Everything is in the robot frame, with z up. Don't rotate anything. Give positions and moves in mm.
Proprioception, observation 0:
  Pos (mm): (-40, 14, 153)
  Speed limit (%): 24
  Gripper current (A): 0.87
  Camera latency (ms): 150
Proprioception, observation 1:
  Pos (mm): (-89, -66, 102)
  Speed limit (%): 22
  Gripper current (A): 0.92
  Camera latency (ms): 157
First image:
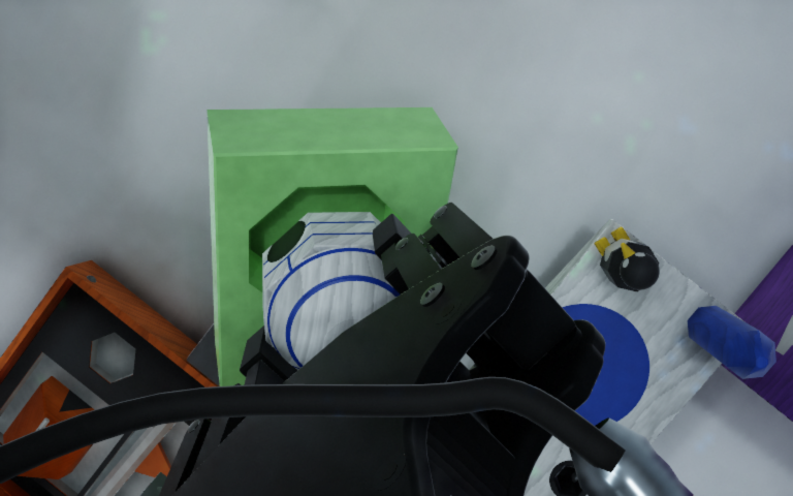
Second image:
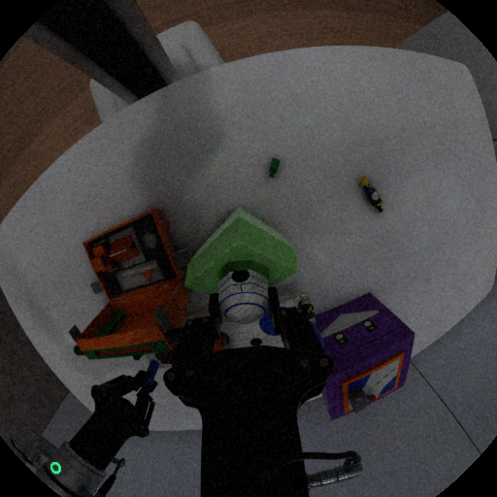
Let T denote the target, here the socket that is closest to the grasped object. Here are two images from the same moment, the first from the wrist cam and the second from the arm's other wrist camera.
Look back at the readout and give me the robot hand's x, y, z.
(-89, -66, 102)
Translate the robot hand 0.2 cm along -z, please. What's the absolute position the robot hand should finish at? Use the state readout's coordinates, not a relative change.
(-89, -66, 100)
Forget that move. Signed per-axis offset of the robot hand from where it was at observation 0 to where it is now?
(-49, -80, -51)
